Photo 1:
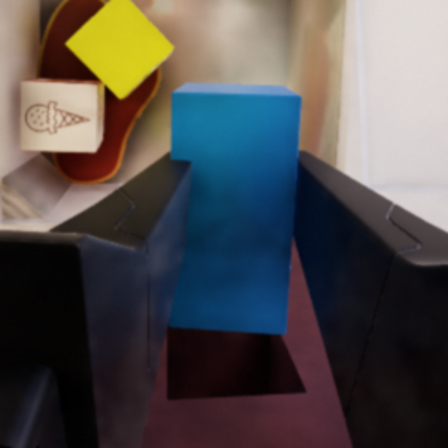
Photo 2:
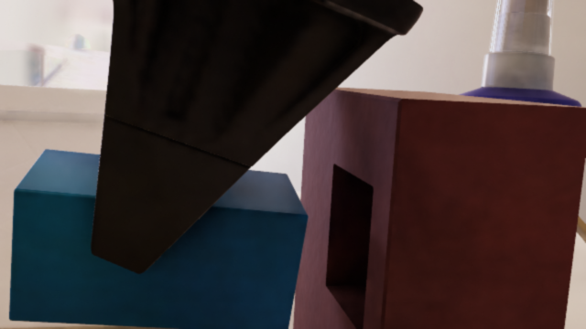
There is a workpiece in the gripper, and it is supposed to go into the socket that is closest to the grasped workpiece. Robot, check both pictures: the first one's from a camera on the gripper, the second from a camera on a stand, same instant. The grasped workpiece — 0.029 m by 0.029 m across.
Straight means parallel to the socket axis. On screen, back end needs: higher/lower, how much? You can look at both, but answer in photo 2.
Lower, 4°

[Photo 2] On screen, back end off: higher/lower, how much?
Higher, 4°

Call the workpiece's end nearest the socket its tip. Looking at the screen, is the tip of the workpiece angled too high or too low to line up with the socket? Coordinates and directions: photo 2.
Too low

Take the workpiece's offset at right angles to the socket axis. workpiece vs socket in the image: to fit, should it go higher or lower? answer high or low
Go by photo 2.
high

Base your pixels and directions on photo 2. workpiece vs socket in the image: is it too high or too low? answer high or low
low

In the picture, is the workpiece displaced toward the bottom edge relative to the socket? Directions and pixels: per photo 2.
Yes
